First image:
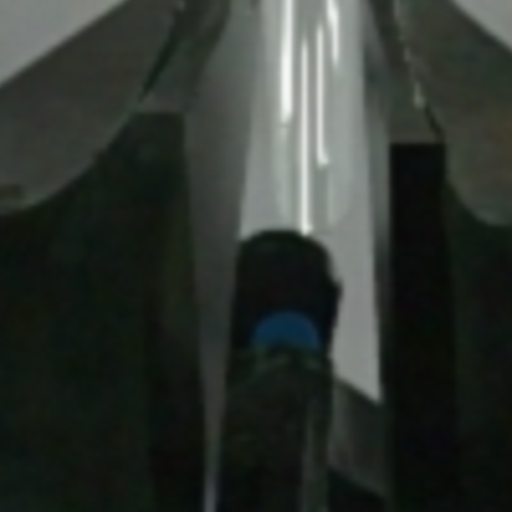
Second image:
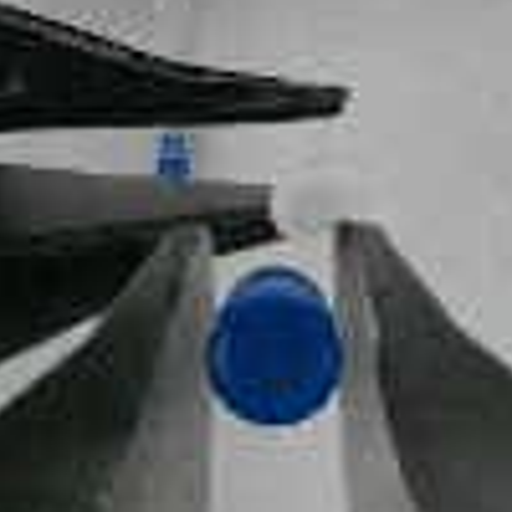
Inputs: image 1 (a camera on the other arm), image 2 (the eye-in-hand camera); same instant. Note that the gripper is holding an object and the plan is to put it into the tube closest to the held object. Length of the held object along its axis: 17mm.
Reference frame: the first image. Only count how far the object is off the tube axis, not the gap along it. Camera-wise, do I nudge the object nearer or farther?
farther
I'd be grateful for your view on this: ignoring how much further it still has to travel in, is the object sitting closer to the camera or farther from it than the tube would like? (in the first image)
closer
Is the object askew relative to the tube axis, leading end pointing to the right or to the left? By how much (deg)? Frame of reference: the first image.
Hard to tell from this view: probably between 18.0° left and 12.0° right. A closer look or another angle would help.
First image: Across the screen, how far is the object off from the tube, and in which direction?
5 mm to the left
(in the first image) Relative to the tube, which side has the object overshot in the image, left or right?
Left
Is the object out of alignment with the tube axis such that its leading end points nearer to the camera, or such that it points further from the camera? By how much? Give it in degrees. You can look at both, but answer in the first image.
Can't tell exactly from this view: somewhere between 7.0° nearer and 23.0° further. I'd look again from closer, or from another side.
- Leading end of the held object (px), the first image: (285, 339)
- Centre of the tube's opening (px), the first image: (314, 198)
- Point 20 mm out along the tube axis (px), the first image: (316, 268)
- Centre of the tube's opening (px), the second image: (315, 205)
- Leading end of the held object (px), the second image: (275, 312)
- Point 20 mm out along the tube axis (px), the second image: (317, 237)
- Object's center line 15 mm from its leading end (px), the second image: (274, 355)
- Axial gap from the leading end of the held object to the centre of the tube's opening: 34 mm
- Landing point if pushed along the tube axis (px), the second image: (280, 245)
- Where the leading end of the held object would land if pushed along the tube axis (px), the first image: (278, 228)
